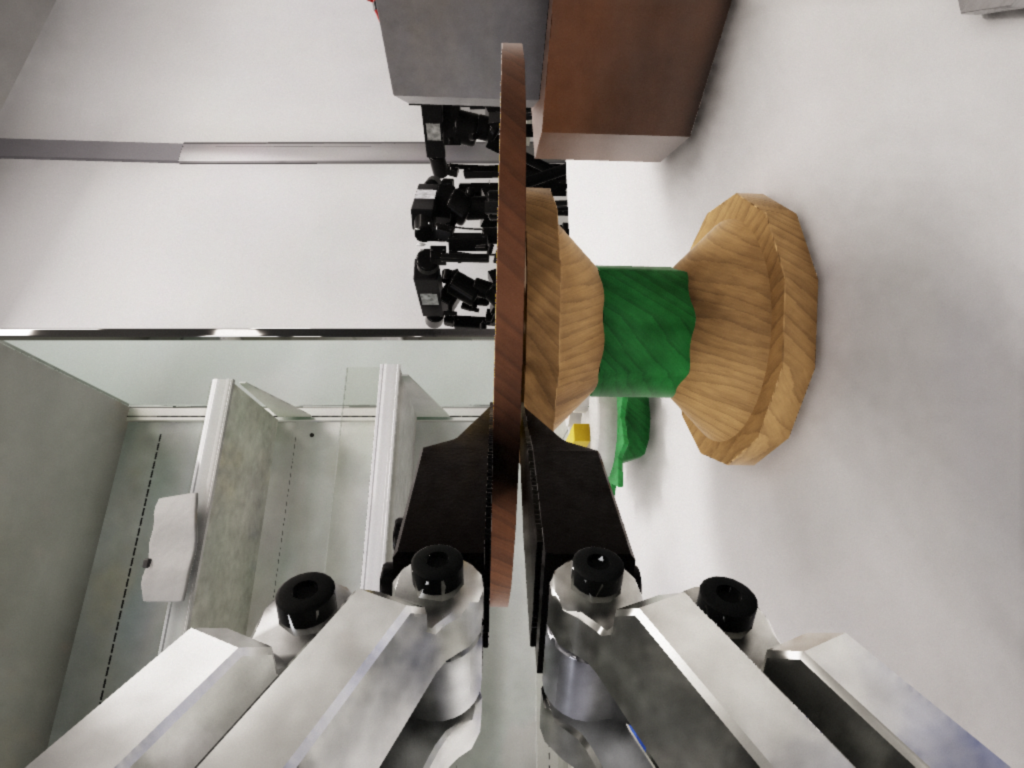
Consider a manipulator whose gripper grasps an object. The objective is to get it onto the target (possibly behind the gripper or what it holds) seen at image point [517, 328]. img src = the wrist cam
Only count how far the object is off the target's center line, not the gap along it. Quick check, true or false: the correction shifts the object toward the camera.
False
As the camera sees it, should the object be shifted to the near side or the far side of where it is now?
the far side
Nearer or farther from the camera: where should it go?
farther
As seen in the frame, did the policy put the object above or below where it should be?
Below
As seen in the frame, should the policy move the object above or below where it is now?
Above
